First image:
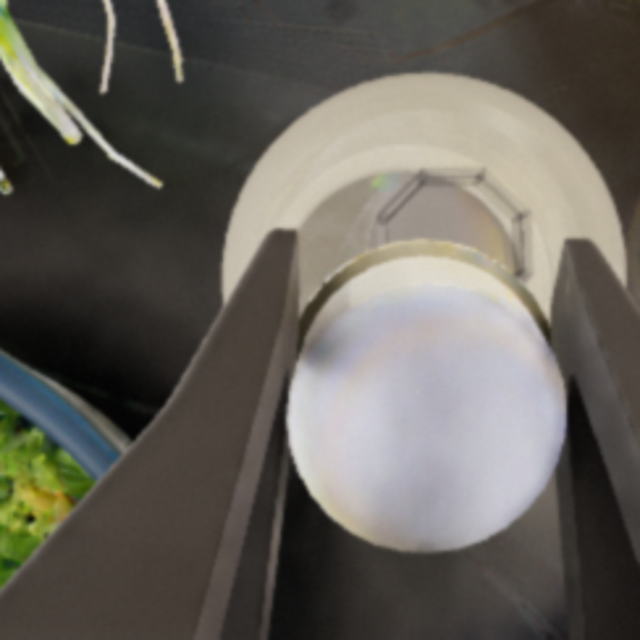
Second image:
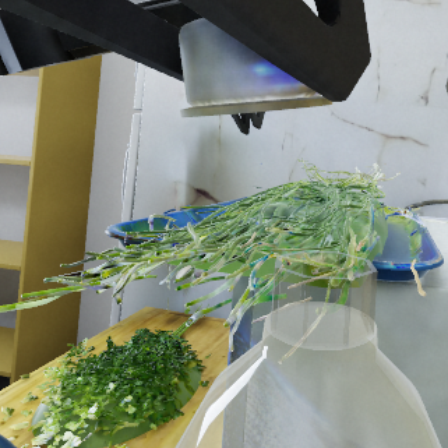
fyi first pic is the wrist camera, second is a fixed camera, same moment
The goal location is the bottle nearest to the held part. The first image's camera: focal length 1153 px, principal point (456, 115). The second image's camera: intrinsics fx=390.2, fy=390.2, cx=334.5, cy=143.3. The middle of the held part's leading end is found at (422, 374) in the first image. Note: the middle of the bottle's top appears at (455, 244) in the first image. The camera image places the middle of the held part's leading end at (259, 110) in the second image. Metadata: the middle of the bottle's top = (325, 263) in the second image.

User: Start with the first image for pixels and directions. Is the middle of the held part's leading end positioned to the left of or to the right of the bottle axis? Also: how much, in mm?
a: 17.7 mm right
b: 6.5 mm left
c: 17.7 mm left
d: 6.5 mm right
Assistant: b
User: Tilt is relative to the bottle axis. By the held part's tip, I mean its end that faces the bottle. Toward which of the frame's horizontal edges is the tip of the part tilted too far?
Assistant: Toward the top edge
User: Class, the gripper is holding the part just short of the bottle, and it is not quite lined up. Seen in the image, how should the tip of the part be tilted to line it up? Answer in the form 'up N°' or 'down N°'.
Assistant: down 12°
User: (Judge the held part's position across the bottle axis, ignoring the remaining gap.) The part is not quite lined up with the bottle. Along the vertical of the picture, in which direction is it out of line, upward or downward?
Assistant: Downward
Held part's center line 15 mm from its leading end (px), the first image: (427, 411)
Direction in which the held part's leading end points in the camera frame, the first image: [-0.06, -0.04, 1.00]
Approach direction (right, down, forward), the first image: [-0.07, 0.18, 0.98]
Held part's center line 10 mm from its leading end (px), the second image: (254, 64)
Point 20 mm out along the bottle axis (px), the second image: (330, 180)
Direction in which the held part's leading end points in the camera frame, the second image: [0.08, 0.99, 0.12]
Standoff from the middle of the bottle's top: 35.1 mm
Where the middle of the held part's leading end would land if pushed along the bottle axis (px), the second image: (247, 269)
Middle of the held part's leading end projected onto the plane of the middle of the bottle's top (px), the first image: (412, 364)
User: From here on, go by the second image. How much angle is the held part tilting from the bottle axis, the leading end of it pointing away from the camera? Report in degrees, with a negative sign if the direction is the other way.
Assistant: 8
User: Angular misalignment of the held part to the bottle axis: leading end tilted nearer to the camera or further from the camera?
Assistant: Further
